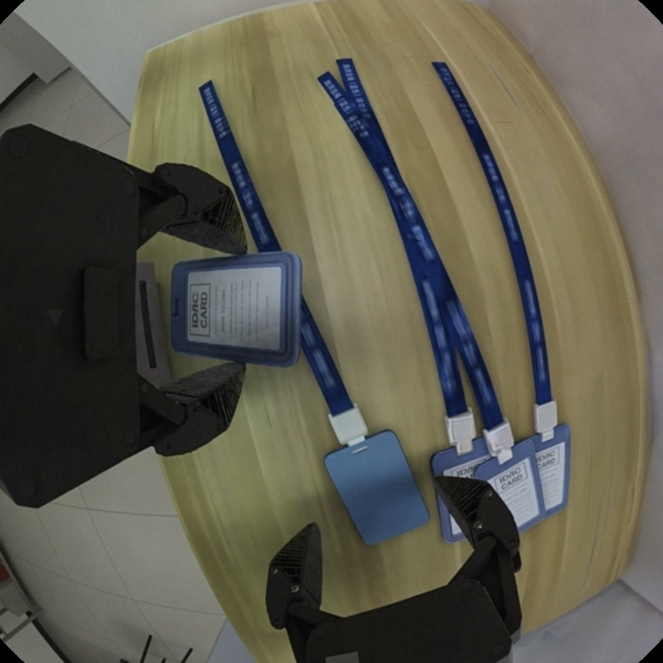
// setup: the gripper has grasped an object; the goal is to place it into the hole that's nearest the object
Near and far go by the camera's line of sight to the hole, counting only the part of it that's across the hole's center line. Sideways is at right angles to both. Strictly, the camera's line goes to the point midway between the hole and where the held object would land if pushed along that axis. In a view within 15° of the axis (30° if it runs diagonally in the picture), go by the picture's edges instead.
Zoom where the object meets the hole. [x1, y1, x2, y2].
[80, 150, 330, 400]
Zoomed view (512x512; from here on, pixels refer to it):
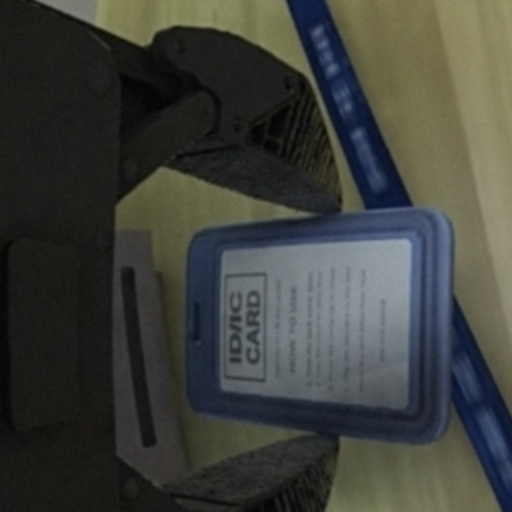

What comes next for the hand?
Swing the object's tail end 20° toward the top of the picture and 5° toward the viewer, pivoting on its leading end. Move the object 19.0 mm toward the viewer. Then guide it straight in.

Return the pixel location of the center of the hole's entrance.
x=136, y=355

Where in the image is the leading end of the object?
x=188, y=321

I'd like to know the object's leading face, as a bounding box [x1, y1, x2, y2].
[184, 240, 195, 402]

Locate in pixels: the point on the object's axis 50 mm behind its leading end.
x=285, y=323

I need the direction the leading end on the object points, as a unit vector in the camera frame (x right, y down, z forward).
[-0.94, -0.06, 0.35]

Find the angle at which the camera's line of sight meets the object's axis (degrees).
40°

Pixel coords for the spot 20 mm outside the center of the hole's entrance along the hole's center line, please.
x=155, y=342

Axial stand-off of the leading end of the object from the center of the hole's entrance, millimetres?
15.2 mm

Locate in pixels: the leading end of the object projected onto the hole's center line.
x=150, y=345
